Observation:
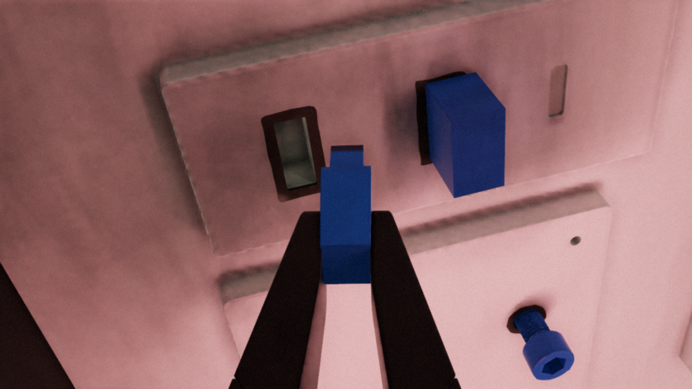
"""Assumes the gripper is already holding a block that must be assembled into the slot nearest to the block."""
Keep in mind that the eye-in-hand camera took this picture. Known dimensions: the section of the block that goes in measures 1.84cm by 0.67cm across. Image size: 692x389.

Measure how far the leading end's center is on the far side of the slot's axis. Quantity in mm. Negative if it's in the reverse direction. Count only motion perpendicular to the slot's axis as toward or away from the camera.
-0.7

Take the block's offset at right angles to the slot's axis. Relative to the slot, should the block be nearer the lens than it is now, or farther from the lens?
Farther

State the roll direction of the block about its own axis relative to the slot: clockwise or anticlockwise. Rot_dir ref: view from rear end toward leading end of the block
Clockwise

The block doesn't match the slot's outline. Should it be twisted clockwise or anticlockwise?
anticlockwise

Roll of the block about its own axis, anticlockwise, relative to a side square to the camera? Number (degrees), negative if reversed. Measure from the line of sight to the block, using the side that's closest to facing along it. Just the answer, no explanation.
+4

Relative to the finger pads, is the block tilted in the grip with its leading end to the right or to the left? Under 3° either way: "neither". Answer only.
neither

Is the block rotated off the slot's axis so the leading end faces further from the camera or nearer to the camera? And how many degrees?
Further, 4°

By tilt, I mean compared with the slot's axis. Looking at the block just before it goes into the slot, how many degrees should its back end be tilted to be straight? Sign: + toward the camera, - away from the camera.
-4°

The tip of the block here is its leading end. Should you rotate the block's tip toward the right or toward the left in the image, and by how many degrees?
Toward the left, 14°

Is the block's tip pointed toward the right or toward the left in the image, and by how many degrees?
Toward the right, 14°

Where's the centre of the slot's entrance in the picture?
[296, 155]

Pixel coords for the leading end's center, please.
[349, 181]

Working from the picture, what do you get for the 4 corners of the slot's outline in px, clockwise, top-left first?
[272, 123], [306, 116], [318, 184], [287, 191]

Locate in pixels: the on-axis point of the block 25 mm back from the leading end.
[346, 261]

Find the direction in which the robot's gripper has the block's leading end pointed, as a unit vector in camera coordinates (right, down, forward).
[0.02, -0.60, 0.80]

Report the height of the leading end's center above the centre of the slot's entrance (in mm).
16.6 mm

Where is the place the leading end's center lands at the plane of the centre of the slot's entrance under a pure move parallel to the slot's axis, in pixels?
[332, 140]

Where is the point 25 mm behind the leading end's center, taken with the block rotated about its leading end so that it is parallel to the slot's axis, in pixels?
[380, 260]

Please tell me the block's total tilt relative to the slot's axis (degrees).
14°
